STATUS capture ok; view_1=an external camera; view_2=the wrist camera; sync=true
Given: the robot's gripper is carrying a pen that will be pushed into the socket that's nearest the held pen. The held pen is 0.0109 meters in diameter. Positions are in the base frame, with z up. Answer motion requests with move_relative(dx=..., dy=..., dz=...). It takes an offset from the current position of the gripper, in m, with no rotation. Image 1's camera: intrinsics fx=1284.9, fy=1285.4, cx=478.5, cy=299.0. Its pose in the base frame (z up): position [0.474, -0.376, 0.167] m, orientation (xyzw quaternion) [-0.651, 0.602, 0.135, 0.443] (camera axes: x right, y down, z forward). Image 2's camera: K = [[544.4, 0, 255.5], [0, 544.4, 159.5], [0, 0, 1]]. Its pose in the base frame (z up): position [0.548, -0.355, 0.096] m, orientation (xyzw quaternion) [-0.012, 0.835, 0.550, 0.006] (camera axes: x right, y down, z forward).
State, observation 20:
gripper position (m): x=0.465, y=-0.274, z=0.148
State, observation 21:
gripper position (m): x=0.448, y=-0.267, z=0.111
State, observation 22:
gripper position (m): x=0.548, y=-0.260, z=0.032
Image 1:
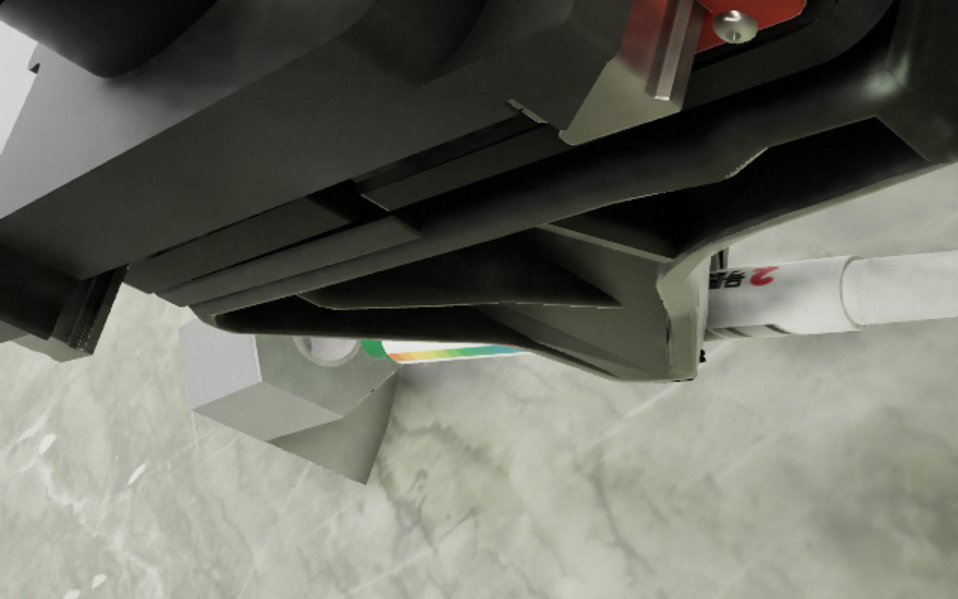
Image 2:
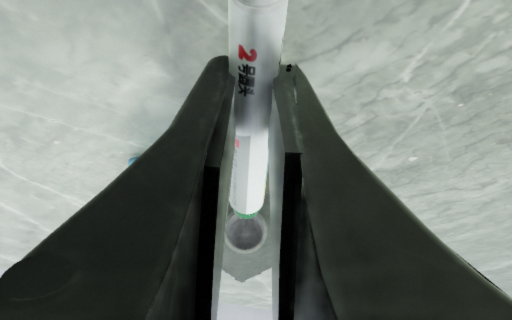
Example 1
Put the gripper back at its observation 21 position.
move_relative(dx=-0.100, dy=-0.007, dz=0.079)
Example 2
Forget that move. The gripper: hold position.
move_relative(dx=0.000, dy=0.000, dz=0.000)
